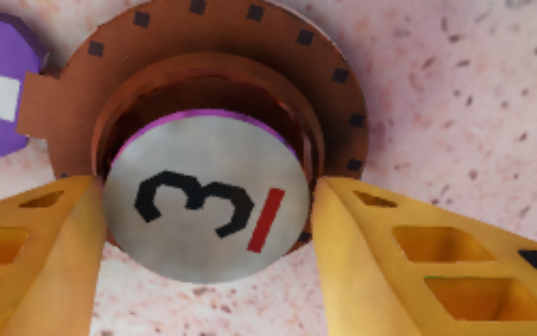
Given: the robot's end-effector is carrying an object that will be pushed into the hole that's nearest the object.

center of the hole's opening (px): (207, 170)
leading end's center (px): (206, 196)
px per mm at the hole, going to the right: 4.8
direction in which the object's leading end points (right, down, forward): [-0.02, -0.37, 0.93]
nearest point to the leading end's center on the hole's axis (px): (207, 184)
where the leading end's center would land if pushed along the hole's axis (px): (207, 181)

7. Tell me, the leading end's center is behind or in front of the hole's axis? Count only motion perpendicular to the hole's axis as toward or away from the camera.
behind

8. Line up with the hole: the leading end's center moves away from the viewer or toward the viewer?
toward

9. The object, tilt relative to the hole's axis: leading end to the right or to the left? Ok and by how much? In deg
left, 1°

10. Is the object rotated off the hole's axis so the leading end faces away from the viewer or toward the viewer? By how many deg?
0°
